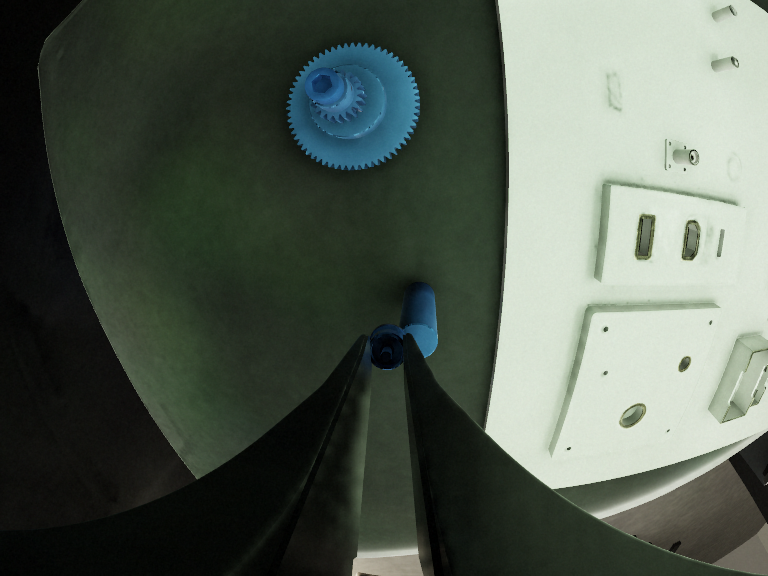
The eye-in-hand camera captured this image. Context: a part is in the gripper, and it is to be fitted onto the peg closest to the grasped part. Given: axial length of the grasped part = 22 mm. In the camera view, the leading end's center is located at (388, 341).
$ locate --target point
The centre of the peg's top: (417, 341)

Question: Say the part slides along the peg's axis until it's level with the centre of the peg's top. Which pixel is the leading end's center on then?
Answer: (389, 337)

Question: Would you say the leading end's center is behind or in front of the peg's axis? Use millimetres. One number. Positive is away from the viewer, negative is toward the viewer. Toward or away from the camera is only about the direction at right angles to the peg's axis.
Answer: -0.4

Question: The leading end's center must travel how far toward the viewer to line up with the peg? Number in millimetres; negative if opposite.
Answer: -0.4

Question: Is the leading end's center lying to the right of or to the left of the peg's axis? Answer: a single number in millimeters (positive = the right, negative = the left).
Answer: -10.9

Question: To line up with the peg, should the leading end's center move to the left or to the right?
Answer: right

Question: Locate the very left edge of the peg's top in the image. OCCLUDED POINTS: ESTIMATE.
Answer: (396, 339)

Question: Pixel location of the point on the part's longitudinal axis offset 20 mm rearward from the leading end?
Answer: (386, 355)

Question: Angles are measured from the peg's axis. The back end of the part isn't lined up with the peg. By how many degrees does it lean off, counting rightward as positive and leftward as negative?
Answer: +2°

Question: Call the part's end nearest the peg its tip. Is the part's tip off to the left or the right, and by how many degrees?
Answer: The left, 2°

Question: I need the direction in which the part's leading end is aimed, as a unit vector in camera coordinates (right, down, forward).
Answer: [0.05, -0.07, 1.00]

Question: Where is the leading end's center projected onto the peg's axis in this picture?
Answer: (417, 345)

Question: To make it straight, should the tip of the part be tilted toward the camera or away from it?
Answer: The tip should be tilted 16° toward the camera.

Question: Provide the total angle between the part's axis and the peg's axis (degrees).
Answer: 16°
